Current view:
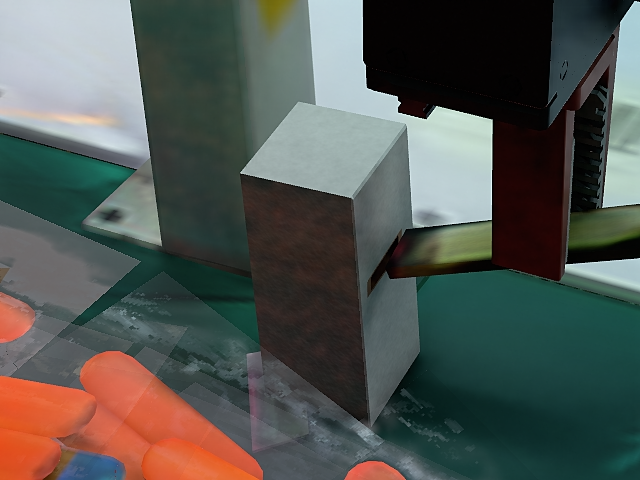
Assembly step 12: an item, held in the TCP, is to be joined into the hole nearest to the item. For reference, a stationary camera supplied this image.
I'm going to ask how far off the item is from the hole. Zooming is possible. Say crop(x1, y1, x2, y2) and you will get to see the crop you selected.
crop(350, 160, 530, 340)
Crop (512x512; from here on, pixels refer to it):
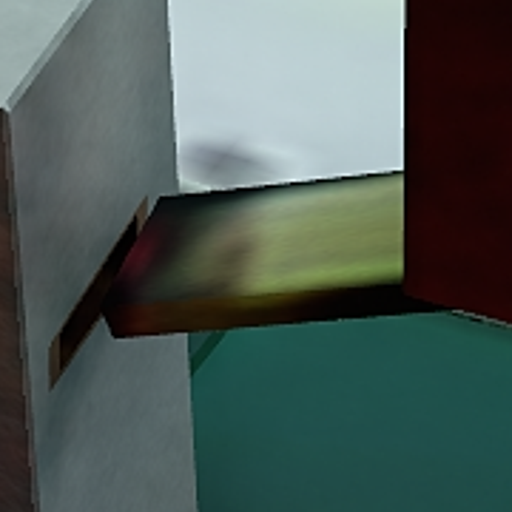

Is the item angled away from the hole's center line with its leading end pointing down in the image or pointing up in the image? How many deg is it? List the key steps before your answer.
Leading end at [131, 267]
20 mm back along its center line: [305, 249]
If it were straight, that would be at [319, 311]
The difference has a component of 56.5 px up in the image
At about 10.31 px/mm, that's 56.5 / 10.31 = 5.5 mm
Its tail end leans asin(5.5 / 20) = 16° that way, so its leading end points down in the image
=> Down, 16°

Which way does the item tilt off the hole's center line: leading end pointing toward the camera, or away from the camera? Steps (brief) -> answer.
If it were straight, the item would be seen about 70° from end-on
It's seen about 57° from end-on
Its tail end leans 70 - 57 = 13° toward the camera, so its leading end points away from the camera
=> Away

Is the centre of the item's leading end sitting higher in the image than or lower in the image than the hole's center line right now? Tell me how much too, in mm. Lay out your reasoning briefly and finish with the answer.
Leading end at [131, 267], hole at [98, 292]
Gap along the axis ≈ 3.7 mm
Pushed straight in, it lands at [97, 259]
Its miss has a component of 31.1 px up in the image
Scale that way ≈ 10.11 px/mm
Offset = 31.1 / 10.11 = 3.1 mm
=> Higher, 3.1 mm

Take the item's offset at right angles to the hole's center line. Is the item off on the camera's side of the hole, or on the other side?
the camera's side

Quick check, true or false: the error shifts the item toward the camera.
True
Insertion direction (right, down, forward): [-0.90, -0.21, 0.38]
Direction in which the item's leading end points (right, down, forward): [-0.82, 0.09, 0.57]
